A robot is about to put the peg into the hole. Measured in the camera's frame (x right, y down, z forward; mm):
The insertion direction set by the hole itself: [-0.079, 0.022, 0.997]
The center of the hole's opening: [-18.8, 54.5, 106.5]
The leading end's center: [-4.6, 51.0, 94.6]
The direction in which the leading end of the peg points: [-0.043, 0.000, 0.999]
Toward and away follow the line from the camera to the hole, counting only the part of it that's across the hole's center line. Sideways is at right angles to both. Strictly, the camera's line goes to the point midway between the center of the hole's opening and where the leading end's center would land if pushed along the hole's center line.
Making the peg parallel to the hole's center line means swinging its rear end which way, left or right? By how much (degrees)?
Right, 2.0°

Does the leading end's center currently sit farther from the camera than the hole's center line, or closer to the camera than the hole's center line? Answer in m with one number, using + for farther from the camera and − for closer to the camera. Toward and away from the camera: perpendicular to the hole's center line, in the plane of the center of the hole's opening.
-0.004

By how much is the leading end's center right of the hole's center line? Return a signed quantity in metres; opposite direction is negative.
0.013

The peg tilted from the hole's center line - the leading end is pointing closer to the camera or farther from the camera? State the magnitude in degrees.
Closer, 1.4°
